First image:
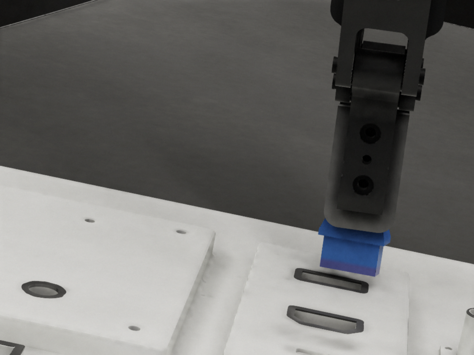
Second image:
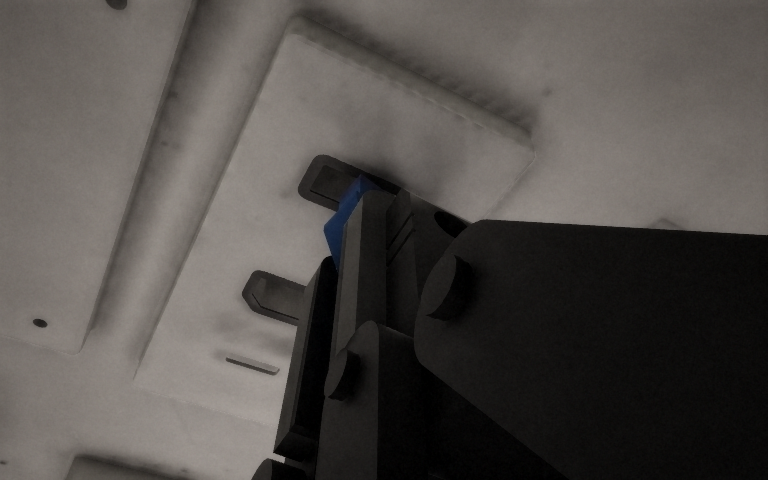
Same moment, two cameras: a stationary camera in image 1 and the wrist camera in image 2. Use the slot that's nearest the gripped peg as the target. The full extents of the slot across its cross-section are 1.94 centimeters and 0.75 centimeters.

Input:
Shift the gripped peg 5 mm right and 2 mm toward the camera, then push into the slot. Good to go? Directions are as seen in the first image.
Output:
No. That move goes the wrong way. Tilt the gripped peg's back end 4° right and 8° toward the camera, pivoting on its leading end. Roll it 11° counterclockwise, as seen from its back end. Move the gripped peg 5 mm left and 2 mm toward the camera. Then push it straight in.
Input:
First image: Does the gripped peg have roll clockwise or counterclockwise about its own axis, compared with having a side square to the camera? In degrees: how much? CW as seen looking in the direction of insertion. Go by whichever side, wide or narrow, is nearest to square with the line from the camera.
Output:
clockwise, 11°
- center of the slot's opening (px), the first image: (331, 280)
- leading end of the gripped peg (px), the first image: (349, 270)
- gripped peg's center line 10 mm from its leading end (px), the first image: (354, 239)
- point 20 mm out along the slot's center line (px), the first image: (343, 221)
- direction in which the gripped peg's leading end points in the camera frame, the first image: [-0.13, 0.98, 0.13]
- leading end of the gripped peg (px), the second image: (386, 211)
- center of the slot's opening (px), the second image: (360, 196)
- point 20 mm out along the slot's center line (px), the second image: (355, 268)
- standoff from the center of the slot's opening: 4 mm
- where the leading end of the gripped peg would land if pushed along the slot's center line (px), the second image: (387, 198)
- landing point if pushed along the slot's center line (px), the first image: (347, 281)
